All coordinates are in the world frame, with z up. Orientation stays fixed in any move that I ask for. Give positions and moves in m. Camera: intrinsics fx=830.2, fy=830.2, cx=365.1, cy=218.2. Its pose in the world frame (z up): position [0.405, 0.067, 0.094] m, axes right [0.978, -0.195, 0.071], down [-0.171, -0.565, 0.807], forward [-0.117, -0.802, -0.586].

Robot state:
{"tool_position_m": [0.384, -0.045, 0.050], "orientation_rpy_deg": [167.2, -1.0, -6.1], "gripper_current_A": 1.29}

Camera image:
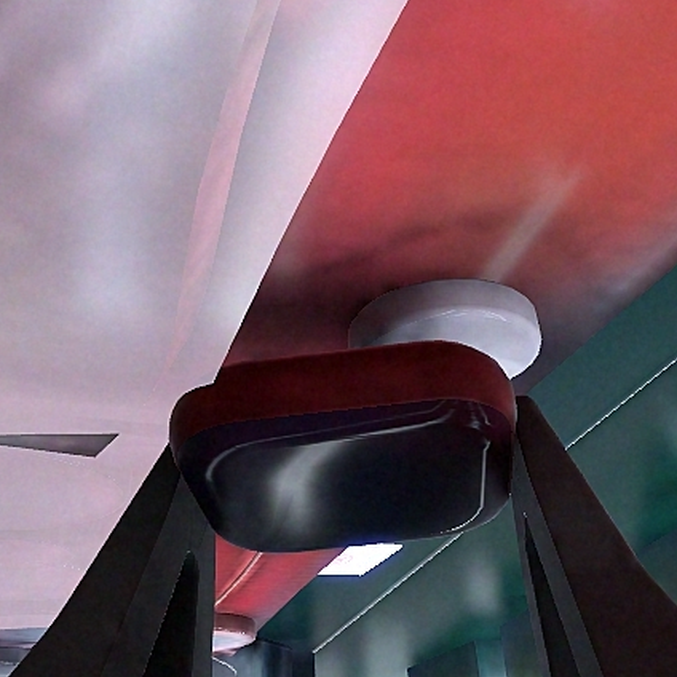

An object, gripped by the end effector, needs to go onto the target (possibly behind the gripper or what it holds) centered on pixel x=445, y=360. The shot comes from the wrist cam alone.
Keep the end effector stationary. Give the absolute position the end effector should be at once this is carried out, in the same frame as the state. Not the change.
[0.384, -0.045, 0.050]
